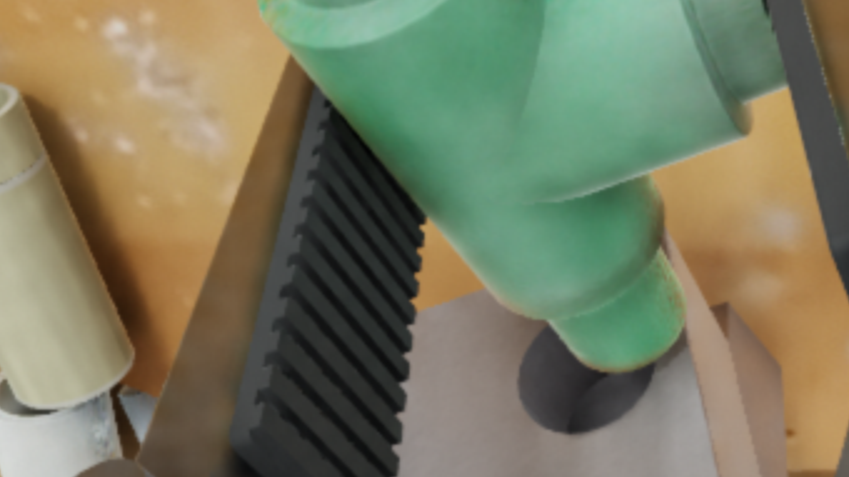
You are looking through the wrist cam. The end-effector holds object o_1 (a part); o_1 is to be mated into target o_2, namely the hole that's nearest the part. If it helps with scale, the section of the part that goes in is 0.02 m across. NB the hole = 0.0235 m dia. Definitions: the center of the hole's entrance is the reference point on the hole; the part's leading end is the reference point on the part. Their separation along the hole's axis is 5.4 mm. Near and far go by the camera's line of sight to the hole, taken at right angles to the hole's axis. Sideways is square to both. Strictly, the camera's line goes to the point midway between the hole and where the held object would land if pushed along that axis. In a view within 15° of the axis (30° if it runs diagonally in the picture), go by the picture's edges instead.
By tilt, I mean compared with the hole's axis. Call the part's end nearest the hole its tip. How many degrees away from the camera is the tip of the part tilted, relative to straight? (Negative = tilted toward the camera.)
4°
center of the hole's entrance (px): (585, 367)
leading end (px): (625, 316)
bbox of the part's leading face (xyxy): [565, 260, 687, 374]
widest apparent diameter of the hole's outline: 149 px
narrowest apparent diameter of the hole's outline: 117 px
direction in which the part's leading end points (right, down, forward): [0.32, 0.46, 0.83]
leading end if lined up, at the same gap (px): (573, 350)
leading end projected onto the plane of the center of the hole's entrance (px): (637, 334)
